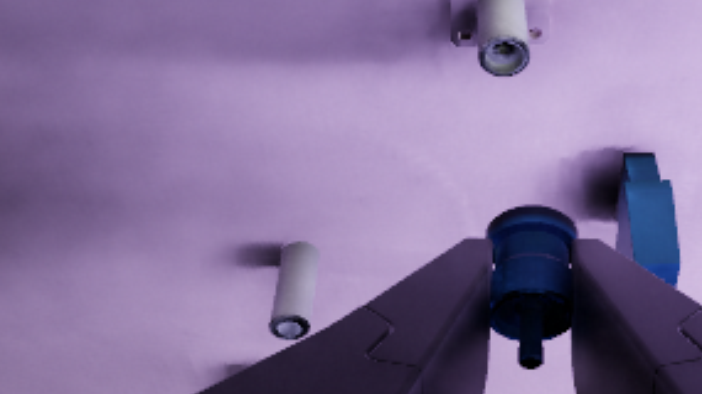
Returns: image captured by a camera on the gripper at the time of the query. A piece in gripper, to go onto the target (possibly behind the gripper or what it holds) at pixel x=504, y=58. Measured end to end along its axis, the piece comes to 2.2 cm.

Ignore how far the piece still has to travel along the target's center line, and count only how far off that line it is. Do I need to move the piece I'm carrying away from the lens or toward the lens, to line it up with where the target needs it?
I need to move it toward the lens.
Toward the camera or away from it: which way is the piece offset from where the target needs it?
Away
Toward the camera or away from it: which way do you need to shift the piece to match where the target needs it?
Toward
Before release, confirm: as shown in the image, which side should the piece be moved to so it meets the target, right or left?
Left
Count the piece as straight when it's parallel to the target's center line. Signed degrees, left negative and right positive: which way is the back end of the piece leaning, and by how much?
-4.5°
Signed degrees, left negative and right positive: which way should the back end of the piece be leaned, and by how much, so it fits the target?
+4.5°
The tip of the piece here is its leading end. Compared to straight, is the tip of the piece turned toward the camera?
Yes
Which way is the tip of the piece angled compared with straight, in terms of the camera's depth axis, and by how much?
Toward the camera, 2.8°
